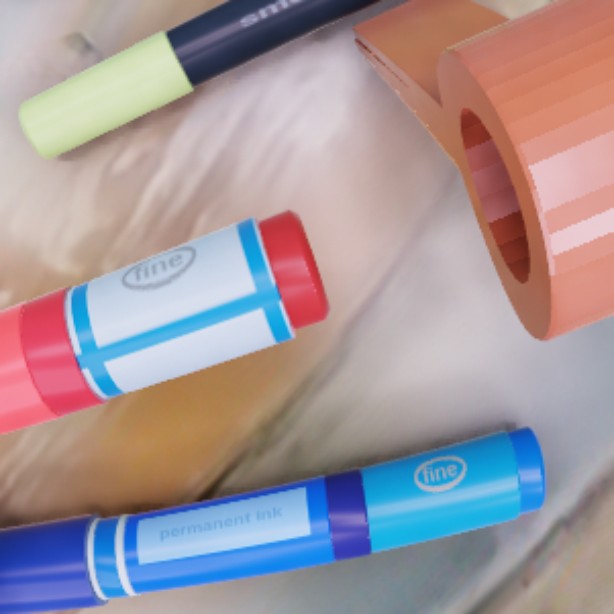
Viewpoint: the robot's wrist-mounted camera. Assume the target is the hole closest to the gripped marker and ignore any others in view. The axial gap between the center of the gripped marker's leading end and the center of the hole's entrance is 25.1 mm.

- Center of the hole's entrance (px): (495, 195)
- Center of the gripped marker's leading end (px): (315, 261)
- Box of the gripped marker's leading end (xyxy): [295, 205, 333, 317]
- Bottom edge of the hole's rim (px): (523, 284)
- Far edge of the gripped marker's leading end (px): (315, 261)
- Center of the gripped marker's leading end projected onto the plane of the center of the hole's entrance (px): (488, 193)
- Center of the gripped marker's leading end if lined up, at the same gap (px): (316, 265)
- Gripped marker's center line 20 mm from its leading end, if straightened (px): (176, 312)

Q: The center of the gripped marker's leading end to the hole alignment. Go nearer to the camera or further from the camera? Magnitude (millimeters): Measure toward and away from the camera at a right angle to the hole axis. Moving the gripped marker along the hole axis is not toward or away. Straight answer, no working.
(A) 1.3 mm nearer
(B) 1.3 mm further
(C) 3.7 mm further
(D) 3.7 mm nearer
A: D

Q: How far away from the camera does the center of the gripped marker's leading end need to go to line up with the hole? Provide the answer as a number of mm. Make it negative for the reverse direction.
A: -3.7
